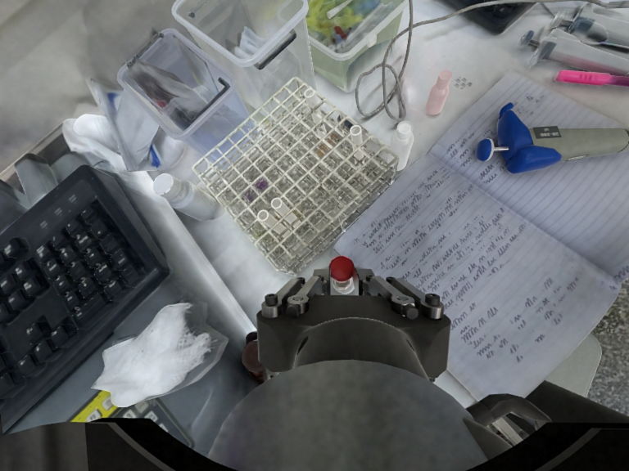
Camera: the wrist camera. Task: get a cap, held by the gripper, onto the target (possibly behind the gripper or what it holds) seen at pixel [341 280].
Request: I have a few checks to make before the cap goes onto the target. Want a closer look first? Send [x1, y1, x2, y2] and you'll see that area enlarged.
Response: [290, 220, 390, 320]
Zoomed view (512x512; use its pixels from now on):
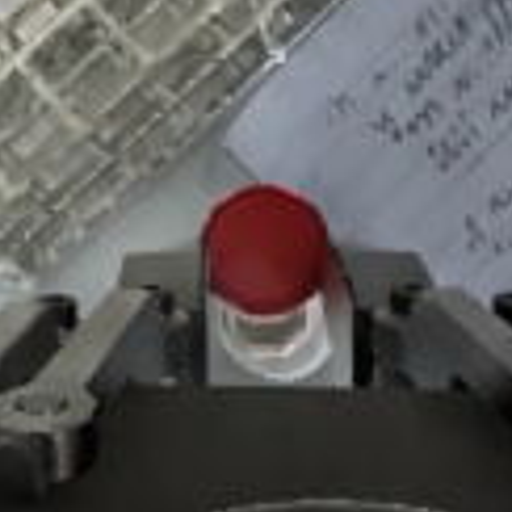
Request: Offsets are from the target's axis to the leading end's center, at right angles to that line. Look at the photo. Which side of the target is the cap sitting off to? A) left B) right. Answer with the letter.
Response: B
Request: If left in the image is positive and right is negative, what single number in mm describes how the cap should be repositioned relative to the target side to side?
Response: +1.8 mm
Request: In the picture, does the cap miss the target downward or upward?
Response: It misses upward in the picture.
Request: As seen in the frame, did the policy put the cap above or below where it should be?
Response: Above
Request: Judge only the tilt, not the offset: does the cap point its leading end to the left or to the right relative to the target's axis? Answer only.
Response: left
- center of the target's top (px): [263, 308]
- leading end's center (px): [262, 258]
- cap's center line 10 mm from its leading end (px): [264, 250]
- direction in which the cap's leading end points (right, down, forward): [0.08, 0.26, 0.96]
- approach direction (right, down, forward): [0.19, 0.25, 0.95]
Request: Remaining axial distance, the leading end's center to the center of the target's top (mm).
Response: Unclear when looking along the axis: about 13 to 39 mm. A look from the side would help.
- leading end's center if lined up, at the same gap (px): [253, 299]
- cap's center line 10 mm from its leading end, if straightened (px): [257, 251]
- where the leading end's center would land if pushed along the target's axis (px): [271, 270]
